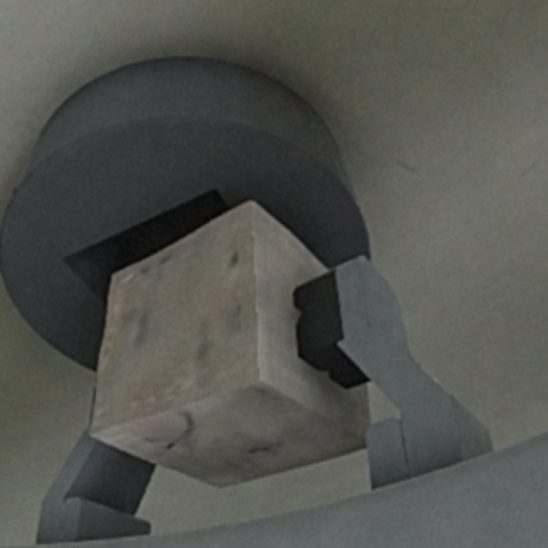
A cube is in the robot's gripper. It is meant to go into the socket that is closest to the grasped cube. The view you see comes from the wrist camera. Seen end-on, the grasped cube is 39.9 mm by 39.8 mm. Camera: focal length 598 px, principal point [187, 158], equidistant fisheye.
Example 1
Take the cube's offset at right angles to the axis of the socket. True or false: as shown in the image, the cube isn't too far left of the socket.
True
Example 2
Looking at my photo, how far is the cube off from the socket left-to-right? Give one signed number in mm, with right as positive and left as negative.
+12 mm
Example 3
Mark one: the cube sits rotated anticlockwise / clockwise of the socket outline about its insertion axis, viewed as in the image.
anticlockwise
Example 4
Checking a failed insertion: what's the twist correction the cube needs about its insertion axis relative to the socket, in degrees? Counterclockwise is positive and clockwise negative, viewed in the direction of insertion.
-10°
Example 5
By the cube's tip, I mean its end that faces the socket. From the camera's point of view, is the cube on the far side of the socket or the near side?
The near side
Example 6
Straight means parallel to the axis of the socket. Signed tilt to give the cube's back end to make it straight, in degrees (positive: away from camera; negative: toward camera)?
-8°
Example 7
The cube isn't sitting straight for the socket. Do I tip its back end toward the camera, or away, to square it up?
Toward
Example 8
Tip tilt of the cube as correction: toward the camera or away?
As correction, the tip should be tilted 8° away from the camera.
